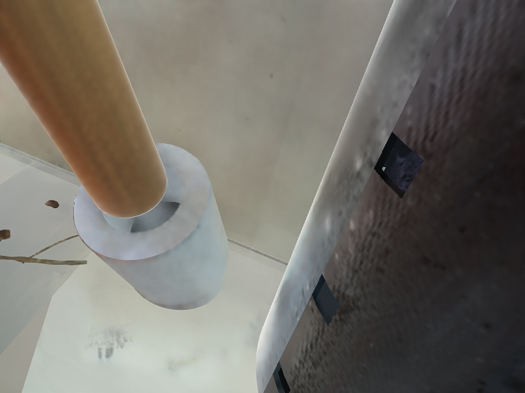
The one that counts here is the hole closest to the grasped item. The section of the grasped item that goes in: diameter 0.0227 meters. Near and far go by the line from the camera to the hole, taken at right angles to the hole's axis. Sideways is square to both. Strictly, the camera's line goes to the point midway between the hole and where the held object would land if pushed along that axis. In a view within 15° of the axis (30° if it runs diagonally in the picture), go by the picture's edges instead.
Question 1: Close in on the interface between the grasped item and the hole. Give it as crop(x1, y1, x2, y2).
crop(0, 20, 300, 320)
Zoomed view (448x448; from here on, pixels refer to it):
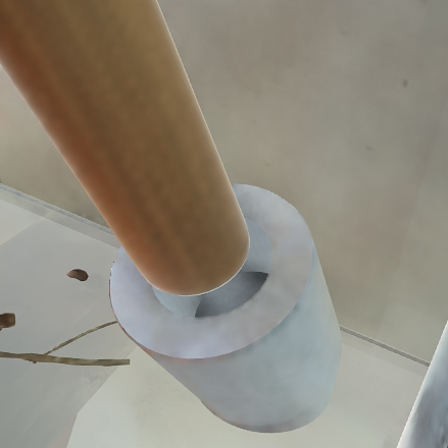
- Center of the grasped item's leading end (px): (198, 257)
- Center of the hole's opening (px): (211, 263)
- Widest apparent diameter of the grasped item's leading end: 105 px
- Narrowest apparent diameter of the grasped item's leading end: 76 px
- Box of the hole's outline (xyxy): [150, 213, 272, 317]
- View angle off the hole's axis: 36°
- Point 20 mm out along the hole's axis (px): (177, 209)
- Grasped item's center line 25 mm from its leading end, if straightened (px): (148, 181)
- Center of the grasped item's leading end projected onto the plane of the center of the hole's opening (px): (207, 270)
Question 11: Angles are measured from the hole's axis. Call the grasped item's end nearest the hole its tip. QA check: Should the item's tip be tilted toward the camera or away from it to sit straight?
The tip should be tilted 4° away from the camera.
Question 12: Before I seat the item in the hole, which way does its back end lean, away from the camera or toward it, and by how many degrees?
Away from the camera, by 4 degrees.
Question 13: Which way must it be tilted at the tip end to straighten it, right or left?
right
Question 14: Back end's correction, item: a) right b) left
b
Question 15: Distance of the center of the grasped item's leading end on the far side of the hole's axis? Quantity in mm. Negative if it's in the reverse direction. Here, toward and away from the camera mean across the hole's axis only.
-1
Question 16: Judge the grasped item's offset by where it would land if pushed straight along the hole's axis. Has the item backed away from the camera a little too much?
No
